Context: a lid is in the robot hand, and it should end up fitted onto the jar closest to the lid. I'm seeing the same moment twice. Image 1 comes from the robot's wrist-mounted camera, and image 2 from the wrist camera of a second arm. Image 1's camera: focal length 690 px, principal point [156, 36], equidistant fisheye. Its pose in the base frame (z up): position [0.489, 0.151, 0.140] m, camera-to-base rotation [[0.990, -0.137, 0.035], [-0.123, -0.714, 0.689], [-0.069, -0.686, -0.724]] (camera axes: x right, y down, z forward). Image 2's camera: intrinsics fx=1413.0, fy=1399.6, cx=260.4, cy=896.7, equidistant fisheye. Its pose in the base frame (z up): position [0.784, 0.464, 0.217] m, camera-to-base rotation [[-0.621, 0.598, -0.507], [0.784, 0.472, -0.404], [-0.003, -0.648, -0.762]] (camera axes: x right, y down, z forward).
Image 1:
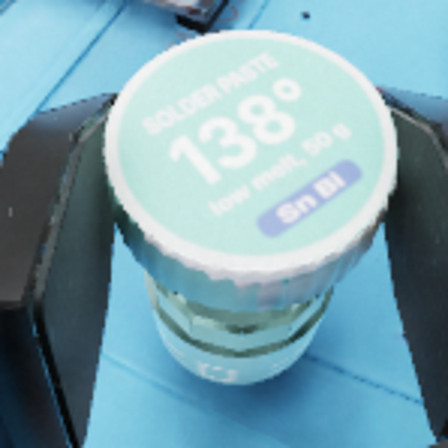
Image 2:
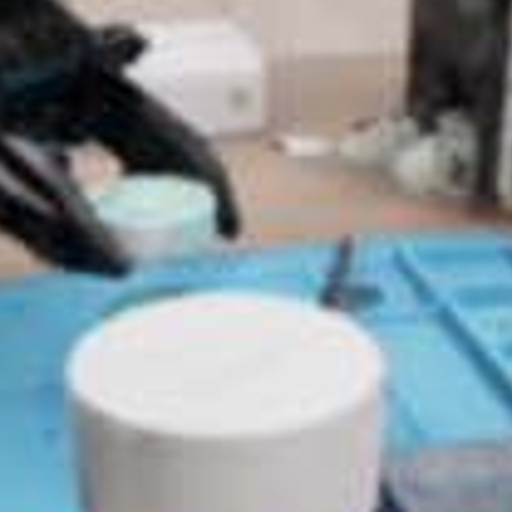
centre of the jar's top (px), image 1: [242, 245]
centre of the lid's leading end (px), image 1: [248, 186]
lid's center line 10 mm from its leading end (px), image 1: [251, 144]
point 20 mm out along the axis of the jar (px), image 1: [246, 185]
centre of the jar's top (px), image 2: [158, 311]
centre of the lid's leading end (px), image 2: [149, 236]
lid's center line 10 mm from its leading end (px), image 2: [147, 205]
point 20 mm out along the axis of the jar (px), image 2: [155, 251]
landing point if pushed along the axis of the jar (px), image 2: [152, 308]
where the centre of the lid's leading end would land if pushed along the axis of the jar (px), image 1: [242, 258]
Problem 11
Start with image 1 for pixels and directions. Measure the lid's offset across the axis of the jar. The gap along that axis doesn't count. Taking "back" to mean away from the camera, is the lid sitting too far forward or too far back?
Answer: too far forward
